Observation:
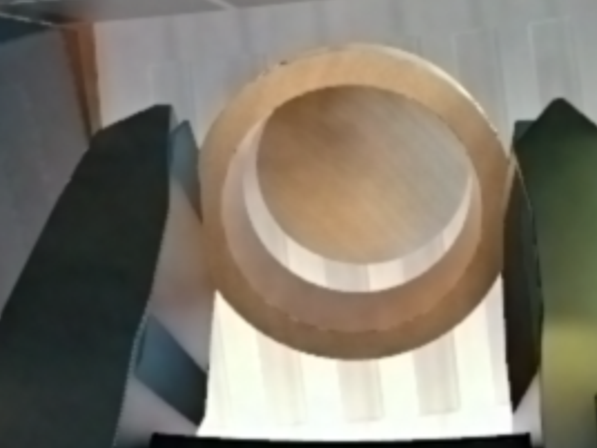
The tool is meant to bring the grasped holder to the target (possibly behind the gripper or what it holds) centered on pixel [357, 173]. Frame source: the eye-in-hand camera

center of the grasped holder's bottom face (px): (356, 186)
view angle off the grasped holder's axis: 13°
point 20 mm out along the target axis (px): (352, 187)

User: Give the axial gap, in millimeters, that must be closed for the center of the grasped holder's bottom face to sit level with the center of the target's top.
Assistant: Can't tell exactly from nearly end-on: probably 23 to 40 mm. A look from the side would help.
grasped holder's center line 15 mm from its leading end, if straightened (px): (352, 200)

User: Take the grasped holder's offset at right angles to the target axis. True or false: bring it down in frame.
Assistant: True

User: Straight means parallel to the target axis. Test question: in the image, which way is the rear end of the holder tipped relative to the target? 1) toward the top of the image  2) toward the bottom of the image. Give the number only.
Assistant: 2
